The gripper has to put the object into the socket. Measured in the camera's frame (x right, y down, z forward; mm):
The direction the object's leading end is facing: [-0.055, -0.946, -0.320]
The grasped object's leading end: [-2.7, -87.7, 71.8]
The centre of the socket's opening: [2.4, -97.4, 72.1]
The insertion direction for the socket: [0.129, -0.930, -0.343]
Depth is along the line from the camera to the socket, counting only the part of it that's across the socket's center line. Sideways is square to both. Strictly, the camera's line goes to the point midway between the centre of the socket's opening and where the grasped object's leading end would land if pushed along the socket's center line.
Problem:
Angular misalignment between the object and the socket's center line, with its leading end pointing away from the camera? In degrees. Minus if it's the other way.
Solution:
2.5
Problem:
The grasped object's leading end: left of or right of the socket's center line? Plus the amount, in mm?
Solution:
4 mm left
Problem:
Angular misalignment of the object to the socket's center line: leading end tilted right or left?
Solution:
Left
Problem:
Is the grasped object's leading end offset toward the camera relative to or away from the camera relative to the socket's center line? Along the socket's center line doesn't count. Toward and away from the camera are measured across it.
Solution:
Toward
